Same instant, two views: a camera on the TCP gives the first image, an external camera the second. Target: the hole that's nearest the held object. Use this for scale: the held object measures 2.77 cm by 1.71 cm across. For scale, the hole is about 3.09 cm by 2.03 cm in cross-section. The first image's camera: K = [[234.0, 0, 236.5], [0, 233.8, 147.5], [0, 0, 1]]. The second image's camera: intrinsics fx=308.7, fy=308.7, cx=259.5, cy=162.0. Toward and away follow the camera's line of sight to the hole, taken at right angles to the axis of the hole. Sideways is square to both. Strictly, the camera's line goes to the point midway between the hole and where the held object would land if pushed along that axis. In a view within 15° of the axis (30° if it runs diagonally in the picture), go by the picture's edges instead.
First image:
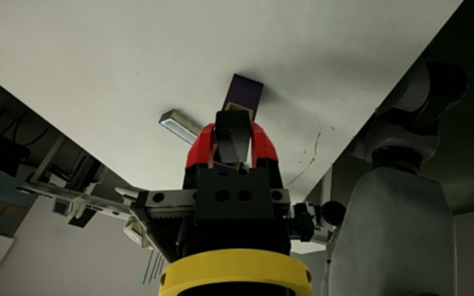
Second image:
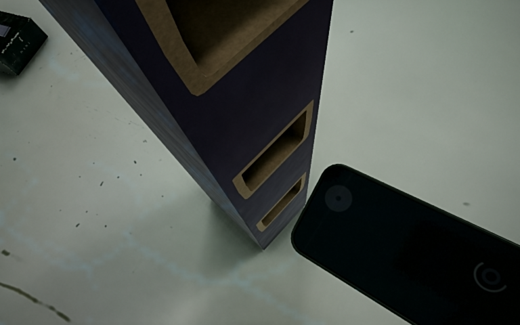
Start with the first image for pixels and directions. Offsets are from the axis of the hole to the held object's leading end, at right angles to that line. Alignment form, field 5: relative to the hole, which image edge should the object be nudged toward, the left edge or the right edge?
Left edge
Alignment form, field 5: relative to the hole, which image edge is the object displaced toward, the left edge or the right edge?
Right edge
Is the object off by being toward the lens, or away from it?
Toward the lens, 5 mm.
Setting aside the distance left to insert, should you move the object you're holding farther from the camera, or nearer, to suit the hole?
Farther
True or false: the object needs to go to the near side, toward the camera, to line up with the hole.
False
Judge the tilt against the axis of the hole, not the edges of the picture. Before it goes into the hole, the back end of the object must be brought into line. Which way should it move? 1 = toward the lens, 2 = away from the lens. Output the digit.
2
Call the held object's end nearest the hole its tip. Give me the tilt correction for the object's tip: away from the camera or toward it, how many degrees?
Toward the camera, 9°
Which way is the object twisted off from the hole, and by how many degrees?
Counterclockwise, 17°
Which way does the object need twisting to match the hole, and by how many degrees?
Clockwise, 17°
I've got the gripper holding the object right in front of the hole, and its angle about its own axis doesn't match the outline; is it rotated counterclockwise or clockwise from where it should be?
It's rotated 17° counterclockwise from where it should be.
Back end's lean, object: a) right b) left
b
